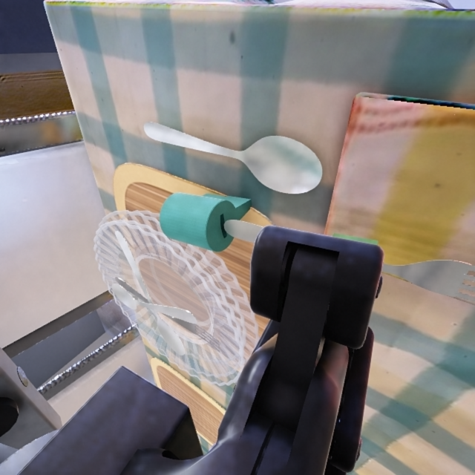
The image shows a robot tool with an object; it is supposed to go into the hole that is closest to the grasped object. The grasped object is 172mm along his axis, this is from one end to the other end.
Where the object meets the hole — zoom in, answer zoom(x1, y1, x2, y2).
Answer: zoom(180, 180, 280, 280)
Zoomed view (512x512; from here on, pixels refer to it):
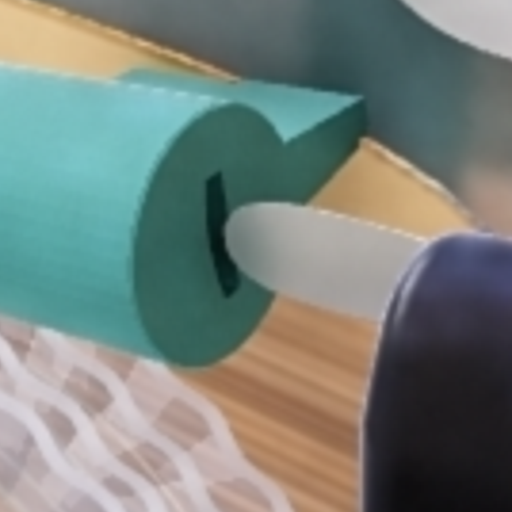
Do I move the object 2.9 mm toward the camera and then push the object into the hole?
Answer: Not yet. That move goes the wrong way. Swing the object's tail end 5.4° toward the camera, pivoting on its leading end. Move the object 2.9 mm away from the camera. Then slide it straight in.
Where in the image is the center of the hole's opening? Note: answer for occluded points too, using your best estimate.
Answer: [220, 238]
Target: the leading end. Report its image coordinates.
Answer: [226, 238]
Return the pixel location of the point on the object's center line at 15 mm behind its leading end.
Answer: [321, 259]
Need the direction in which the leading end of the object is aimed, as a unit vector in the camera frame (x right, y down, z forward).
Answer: [-0.87, -0.21, 0.44]
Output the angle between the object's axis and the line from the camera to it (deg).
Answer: 60.4
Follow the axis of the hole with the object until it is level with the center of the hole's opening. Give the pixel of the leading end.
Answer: [208, 233]
